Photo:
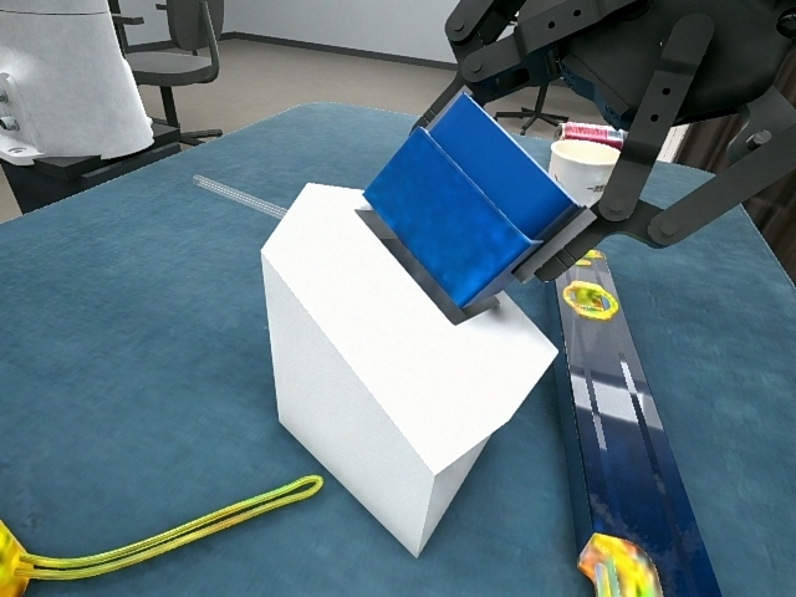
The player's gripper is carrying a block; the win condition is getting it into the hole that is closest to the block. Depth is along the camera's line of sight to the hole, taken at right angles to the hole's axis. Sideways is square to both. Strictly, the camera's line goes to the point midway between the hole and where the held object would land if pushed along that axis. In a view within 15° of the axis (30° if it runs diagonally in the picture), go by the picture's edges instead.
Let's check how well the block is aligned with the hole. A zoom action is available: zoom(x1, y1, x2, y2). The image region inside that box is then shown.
zoom(290, 100, 600, 410)
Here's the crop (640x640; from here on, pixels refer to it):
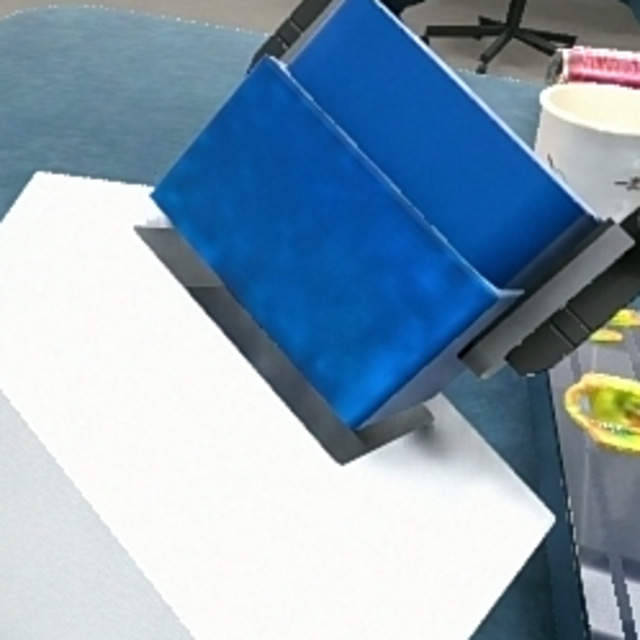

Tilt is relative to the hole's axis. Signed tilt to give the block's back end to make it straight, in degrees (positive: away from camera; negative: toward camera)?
-2°

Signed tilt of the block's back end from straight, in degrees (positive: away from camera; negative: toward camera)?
+2°

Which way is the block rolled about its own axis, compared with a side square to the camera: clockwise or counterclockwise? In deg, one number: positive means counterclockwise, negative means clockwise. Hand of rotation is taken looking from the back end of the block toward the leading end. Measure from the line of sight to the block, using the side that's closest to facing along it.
-15

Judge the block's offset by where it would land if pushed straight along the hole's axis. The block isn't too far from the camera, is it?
Yes, it is.

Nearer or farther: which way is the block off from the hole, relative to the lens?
Farther
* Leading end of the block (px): [304, 305]
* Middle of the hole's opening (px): [298, 331]
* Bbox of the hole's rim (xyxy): [129, 225, 437, 467]
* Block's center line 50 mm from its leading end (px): [476, 131]
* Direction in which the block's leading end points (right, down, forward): [-0.65, 0.65, 0.40]
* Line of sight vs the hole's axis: 71°
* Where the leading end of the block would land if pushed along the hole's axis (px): [292, 319]
